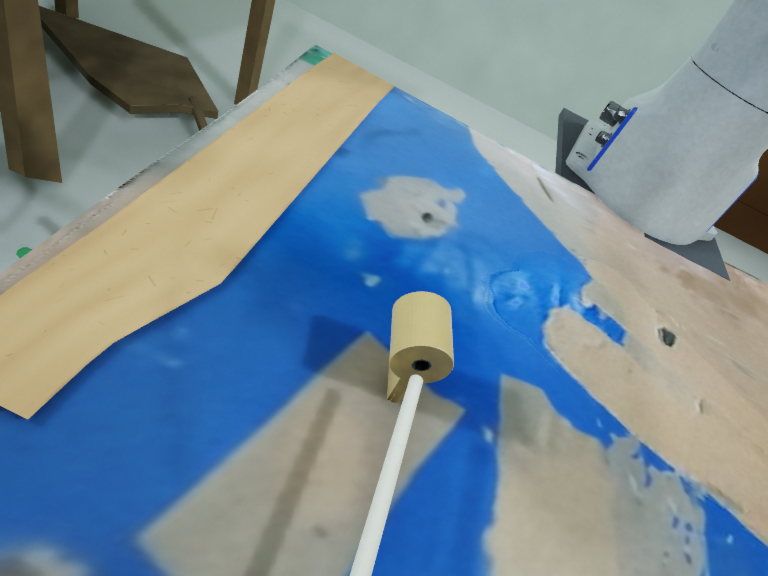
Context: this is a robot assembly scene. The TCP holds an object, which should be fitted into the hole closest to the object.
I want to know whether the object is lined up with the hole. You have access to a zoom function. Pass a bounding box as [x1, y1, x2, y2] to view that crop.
[370, 330, 480, 440]
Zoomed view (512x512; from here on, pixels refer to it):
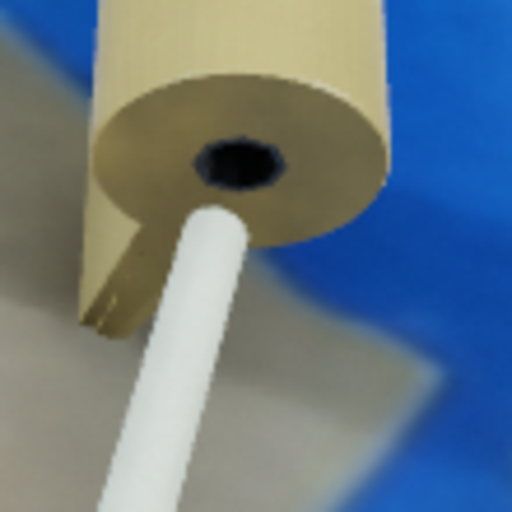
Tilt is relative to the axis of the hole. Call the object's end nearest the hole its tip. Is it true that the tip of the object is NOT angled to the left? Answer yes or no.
yes
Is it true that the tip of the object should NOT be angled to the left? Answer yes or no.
no
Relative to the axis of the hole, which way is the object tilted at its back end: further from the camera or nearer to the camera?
Nearer
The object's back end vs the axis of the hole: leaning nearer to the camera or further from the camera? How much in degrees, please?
5° nearer
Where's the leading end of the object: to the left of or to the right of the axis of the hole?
Left
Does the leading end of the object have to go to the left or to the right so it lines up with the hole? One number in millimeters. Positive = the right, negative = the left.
2.1
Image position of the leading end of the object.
(219, 222)
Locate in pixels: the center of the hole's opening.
(239, 165)
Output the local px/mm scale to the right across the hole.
9.6
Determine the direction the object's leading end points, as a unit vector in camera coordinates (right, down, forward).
[0.26, -0.63, 0.73]
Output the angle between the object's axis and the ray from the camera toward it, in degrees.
51
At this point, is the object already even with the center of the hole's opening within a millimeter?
No
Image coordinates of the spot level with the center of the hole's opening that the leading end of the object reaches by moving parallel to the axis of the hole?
(219, 164)
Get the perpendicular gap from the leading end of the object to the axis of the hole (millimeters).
2.1
